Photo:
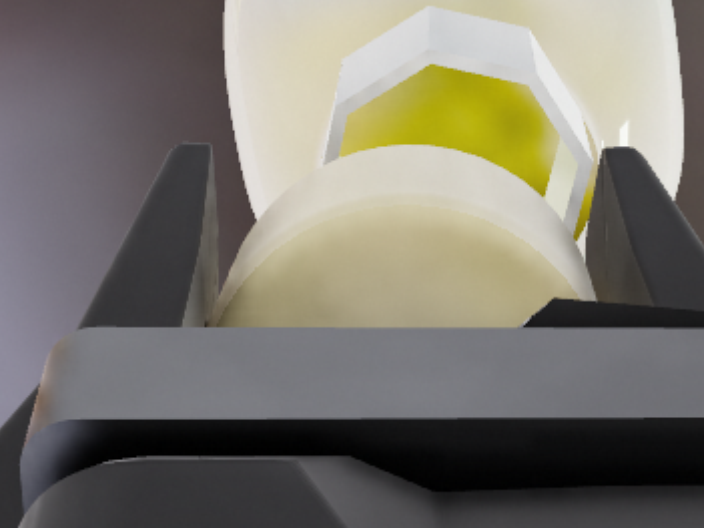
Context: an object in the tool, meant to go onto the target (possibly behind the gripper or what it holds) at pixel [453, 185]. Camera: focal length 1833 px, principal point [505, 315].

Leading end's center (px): [409, 330]
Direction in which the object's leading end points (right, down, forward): [-0.04, -0.28, 0.96]
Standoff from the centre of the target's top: 24.4 mm
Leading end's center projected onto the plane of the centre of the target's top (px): [410, 233]
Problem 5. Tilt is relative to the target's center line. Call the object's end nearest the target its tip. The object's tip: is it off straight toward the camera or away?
Away, by 7°.
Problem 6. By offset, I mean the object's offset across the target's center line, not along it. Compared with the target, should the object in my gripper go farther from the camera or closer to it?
It should go closer to the camera.
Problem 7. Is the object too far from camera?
Yes
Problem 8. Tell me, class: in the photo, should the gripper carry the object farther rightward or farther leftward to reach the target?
It should carry it farther rightward.
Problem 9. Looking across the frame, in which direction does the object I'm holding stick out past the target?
To the left.
